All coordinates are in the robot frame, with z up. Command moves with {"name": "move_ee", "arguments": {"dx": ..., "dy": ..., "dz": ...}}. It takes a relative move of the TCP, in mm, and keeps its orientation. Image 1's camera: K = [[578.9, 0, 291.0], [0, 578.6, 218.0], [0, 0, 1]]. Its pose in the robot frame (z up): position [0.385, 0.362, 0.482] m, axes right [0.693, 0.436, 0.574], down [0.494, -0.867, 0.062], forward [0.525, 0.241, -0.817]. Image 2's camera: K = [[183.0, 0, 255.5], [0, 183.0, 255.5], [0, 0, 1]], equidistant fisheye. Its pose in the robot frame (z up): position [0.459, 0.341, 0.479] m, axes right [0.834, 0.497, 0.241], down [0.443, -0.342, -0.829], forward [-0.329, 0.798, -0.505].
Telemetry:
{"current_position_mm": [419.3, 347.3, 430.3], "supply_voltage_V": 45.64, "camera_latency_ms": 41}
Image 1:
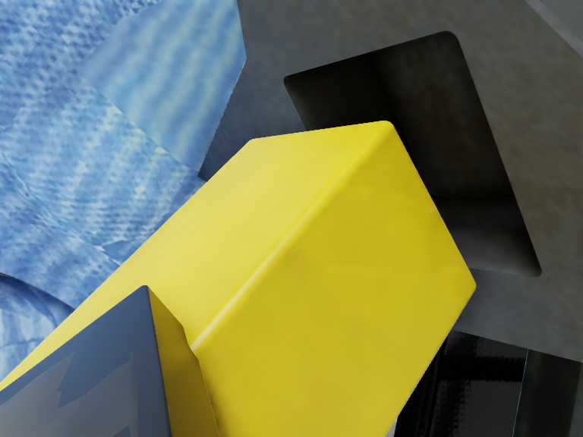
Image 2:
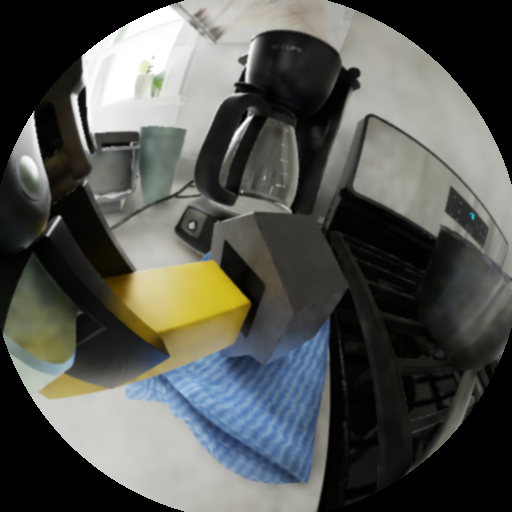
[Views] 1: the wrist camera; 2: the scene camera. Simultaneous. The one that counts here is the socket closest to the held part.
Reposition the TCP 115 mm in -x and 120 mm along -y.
{"name": "move_ee", "arguments": {"dx": -115.0, "dy": -120.0, "dz": 0.0}}
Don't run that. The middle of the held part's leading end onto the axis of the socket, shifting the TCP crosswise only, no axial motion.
{"name": "move_ee", "arguments": {"dx": -2.3, "dy": 1.2, "dz": 3.8}}
